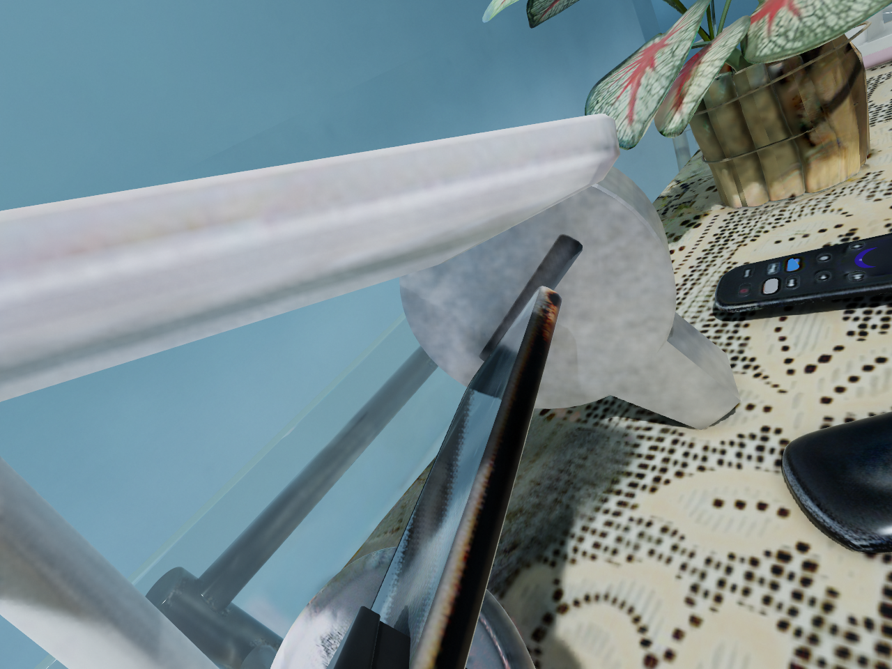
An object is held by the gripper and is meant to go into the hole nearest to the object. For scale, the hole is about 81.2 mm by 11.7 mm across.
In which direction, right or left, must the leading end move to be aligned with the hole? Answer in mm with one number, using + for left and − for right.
-1.7
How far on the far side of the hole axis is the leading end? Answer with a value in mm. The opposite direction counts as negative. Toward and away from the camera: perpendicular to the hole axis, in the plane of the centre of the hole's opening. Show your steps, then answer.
Leading end at [510, 342], hole at [525, 308]
Gap along the axis ≈ 13.9 mm
Pushed straight in, it lands at [516, 325]
Its miss has a component of 19.4 px away from the camera
Scale that way ≈ 1.75 px/mm
Offset = 19.4 / 1.75 = 11.1 mm
=> 11.1
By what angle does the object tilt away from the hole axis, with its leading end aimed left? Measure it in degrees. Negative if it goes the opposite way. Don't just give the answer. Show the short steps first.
Leading end at [510, 342]
50 mm back along its center line: [481, 422]
If it were straight, that would be at [486, 417]
The difference has a component of 3.6 px left
At about 2.65 px/mm, that's 3.6 / 2.65 = 1.4 mm
Its back end leans asin(1.4 / 50) = 2° that way, so its leading end points right
=> -2
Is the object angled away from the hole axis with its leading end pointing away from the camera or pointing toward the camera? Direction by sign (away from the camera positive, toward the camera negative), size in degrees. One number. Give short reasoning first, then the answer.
If it were straight, the object would be seen about 37° from end-on
It's seen about 41° from end-on
Its back end leans 41 - 37 = 4° away from the camera, so its leading end points toward the camera
=> -4
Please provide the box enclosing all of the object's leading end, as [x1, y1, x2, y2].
[474, 287, 556, 385]
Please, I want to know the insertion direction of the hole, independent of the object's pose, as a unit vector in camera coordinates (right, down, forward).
[0.29, -0.56, 0.78]
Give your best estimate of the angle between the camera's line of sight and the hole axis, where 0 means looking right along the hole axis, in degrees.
32°
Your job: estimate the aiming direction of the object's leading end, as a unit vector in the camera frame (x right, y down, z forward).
[0.33, -0.61, 0.72]
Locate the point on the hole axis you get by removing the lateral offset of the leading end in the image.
[520, 324]
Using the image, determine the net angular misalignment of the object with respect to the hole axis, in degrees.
5°
